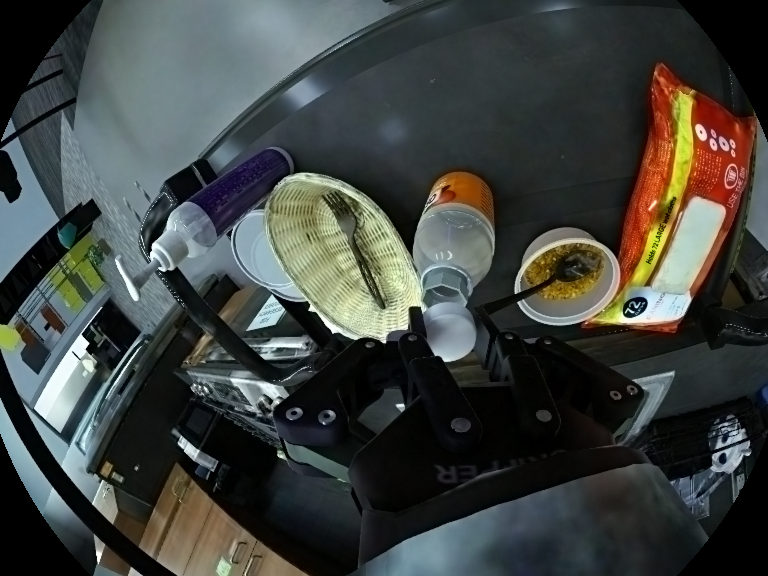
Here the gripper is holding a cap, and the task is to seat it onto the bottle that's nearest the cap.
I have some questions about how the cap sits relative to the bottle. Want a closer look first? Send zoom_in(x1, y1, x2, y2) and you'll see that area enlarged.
zoom_in(400, 260, 520, 380)
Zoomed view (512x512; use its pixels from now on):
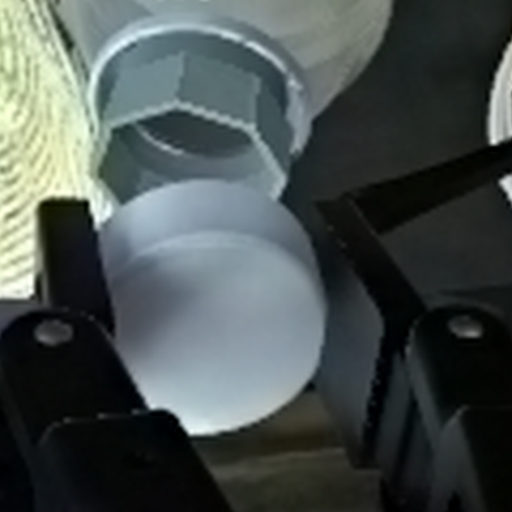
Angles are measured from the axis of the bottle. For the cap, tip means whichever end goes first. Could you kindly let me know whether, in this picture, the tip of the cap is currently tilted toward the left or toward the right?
The tip is tilted toward the left.
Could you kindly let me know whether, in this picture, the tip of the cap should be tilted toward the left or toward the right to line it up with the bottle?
The tip should be tilted toward the right.
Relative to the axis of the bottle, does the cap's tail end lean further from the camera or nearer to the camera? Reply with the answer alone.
nearer
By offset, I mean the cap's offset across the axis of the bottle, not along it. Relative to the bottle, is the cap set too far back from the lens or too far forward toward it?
Too far back from the lens, 10 mm.
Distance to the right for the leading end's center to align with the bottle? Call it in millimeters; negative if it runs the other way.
-4
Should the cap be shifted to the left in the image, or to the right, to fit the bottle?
It should be shifted to the left.
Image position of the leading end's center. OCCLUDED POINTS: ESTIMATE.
(196, 283)
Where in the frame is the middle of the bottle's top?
(186, 177)
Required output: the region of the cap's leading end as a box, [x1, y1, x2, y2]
[76, 178, 315, 375]
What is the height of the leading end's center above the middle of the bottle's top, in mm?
10 mm
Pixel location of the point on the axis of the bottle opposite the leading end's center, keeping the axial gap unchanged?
(176, 231)
